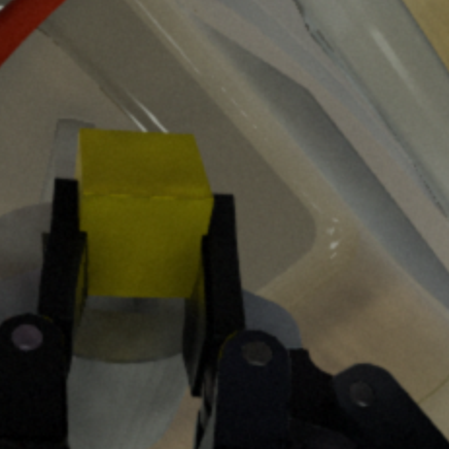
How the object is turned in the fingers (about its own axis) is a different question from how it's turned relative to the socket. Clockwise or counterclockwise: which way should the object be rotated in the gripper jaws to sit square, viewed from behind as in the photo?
Clockwise

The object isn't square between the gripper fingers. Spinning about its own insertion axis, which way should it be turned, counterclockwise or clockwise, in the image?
clockwise

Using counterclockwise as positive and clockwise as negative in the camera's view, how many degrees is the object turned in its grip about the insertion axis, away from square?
+5°

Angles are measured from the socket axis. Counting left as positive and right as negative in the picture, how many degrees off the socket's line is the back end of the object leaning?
7°

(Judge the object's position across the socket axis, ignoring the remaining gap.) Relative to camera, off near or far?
Near

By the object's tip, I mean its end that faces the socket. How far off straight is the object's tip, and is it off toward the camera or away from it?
2°, away from the camera

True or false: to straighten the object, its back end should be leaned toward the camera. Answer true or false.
false

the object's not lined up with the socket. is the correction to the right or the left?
to the left

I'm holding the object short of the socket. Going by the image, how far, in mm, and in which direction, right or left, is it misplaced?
5.6 mm, right
